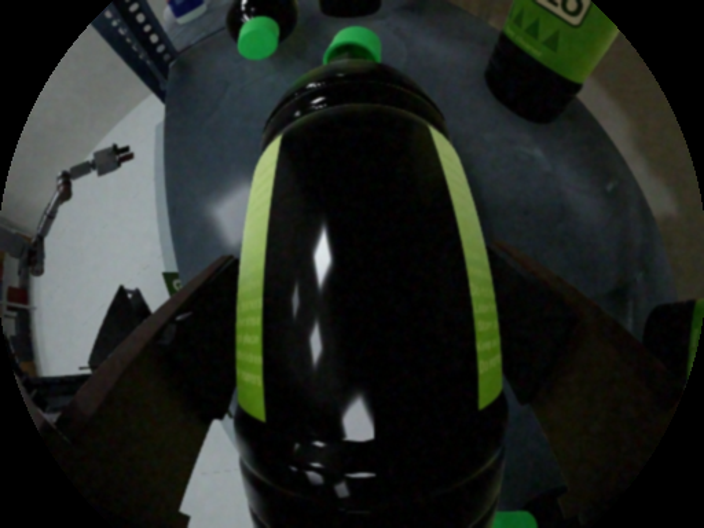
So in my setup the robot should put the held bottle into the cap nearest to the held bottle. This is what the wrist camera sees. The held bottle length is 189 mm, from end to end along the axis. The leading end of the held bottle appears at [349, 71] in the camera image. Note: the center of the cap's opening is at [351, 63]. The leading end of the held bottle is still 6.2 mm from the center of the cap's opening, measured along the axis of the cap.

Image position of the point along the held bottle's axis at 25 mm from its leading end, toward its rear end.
[351, 95]
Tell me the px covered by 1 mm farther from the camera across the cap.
1.5
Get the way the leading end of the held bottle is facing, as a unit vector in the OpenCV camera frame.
[-0.04, -0.95, 0.30]
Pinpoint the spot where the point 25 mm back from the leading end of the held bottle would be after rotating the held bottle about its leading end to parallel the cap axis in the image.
[341, 99]
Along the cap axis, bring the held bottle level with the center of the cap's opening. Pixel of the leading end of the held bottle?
[351, 66]
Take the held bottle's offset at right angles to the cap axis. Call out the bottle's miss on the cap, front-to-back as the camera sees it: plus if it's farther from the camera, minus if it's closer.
+1.5 mm
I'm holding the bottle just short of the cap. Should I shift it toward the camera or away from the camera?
I should shift it toward the camera.
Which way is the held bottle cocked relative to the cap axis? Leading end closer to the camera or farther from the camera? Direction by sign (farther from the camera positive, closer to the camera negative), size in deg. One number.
7
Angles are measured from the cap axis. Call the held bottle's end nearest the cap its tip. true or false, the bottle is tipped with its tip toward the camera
false
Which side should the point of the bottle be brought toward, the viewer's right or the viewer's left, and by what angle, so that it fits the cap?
The viewer's right, 9°
